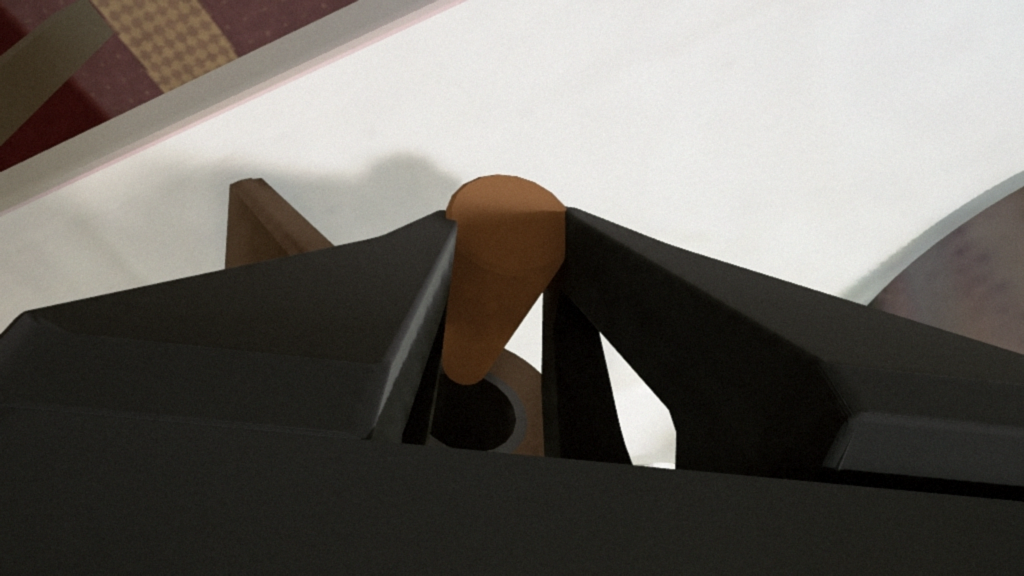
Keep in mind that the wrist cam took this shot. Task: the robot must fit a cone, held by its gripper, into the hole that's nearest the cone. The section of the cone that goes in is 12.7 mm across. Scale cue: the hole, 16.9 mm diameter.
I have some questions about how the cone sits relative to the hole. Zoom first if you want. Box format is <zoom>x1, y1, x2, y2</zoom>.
<zoom>310, 30, 740, 460</zoom>
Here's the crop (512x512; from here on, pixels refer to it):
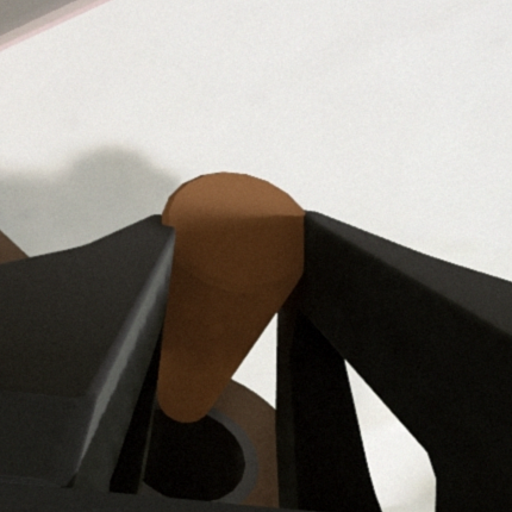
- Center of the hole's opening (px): [186, 452]
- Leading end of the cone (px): [183, 402]
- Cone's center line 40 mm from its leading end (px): [240, 226]
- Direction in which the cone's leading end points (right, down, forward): [-0.21, 0.57, 0.80]
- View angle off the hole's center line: 43 degrees
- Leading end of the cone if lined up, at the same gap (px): [188, 446]
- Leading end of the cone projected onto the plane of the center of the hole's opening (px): [181, 408]
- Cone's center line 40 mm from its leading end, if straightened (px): [262, 170]
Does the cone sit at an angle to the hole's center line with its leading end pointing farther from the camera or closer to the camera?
Farther
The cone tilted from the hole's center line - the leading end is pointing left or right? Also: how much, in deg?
0 degrees
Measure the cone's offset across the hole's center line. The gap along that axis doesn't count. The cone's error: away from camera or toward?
Away from the camera.
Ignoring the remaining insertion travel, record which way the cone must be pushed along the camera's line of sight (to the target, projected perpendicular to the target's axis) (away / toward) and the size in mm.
Toward, 8 mm
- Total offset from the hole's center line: 0.8 cm
